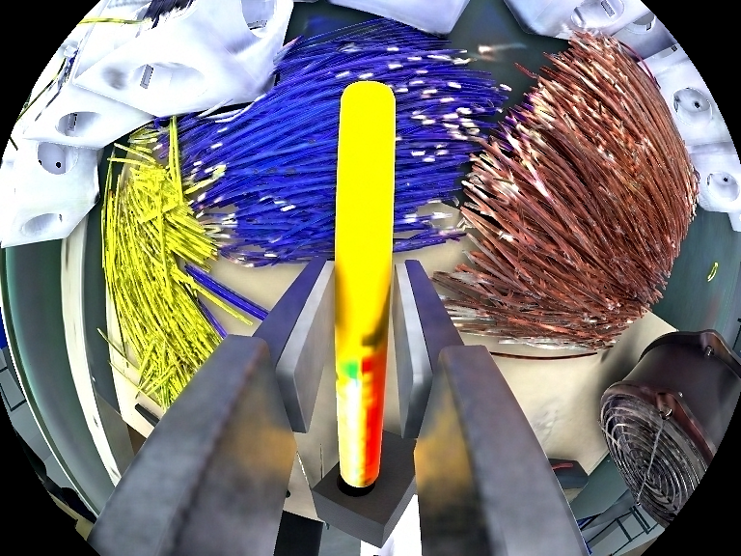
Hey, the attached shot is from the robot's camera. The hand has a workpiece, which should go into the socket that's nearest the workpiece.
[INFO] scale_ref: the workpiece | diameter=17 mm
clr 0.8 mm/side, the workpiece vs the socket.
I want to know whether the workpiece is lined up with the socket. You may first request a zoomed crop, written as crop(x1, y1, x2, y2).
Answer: crop(270, 350, 470, 550)
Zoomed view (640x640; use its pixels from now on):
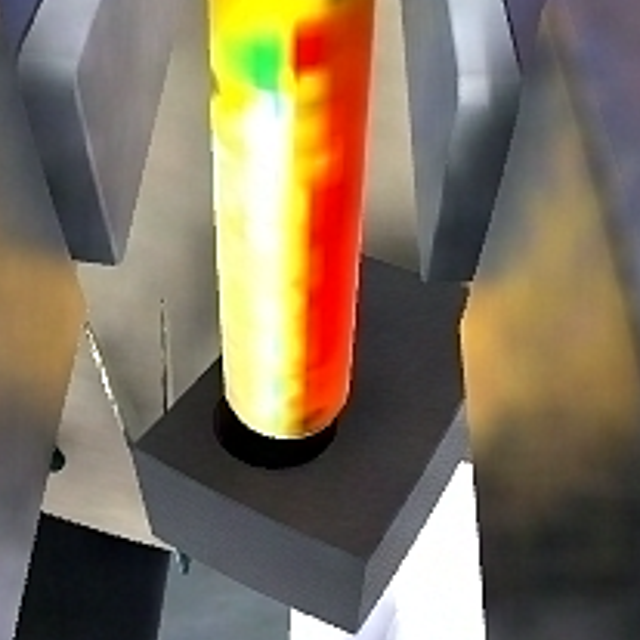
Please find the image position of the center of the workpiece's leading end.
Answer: (286, 398)
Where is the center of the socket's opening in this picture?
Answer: (275, 420)
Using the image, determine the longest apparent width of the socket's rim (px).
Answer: 125
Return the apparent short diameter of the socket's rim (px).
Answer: 93
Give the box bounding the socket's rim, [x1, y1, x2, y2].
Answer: [212, 375, 337, 468]
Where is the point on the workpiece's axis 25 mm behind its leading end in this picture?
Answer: (287, 281)
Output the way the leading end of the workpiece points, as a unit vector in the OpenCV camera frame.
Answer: [-0.03, 0.98, 0.18]
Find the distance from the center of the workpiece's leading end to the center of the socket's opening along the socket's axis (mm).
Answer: 9.1
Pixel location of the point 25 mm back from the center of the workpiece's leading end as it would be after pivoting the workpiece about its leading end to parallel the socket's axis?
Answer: (285, 284)
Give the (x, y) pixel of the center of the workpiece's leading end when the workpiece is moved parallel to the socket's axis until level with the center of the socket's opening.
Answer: (286, 431)
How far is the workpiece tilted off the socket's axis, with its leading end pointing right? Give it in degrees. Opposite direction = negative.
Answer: -0.6
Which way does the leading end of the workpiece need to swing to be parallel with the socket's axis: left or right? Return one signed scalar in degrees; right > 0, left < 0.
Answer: 0.6
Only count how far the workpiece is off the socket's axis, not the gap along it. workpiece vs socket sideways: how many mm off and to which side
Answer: 1.7 mm, right
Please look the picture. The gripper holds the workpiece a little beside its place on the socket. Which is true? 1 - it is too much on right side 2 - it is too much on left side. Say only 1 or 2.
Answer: 1
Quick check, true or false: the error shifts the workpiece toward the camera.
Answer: True
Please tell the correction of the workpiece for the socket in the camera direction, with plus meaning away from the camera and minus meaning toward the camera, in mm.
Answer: +2.2 mm
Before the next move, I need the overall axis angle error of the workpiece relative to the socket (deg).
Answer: 1.3
